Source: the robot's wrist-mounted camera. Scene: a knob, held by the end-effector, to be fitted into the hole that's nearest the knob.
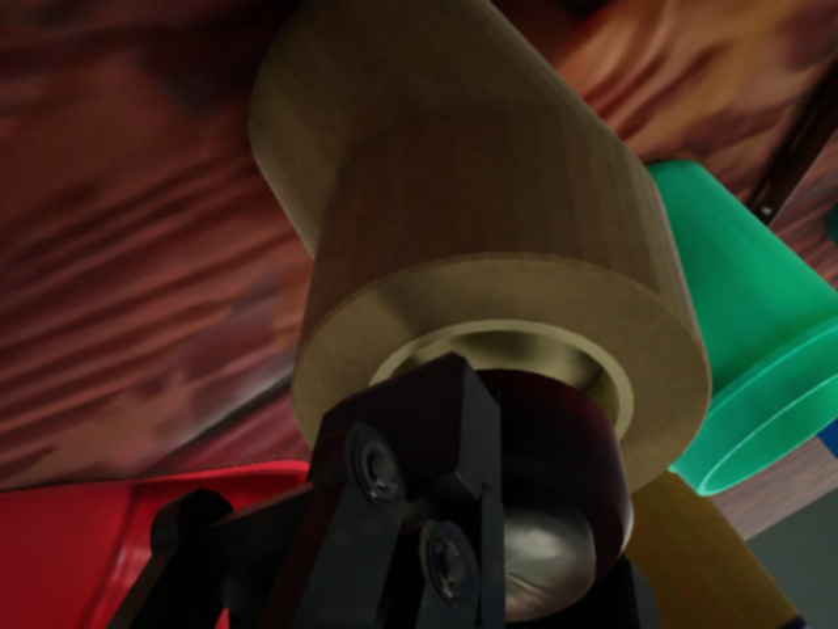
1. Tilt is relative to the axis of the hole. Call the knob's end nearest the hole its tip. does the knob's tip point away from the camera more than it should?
yes

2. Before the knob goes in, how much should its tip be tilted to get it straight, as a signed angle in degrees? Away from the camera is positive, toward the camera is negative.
-6°
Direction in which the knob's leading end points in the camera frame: [0.10, -0.62, 0.77]
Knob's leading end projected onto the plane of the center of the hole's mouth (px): (500, 415)

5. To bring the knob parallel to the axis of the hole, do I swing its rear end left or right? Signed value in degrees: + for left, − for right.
-3
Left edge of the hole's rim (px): (378, 418)
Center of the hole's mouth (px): (497, 414)
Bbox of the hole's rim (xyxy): [378, 330, 619, 483]
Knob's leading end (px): (501, 453)
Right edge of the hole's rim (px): (619, 410)
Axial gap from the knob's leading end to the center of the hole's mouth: 6 mm
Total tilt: 7 deg
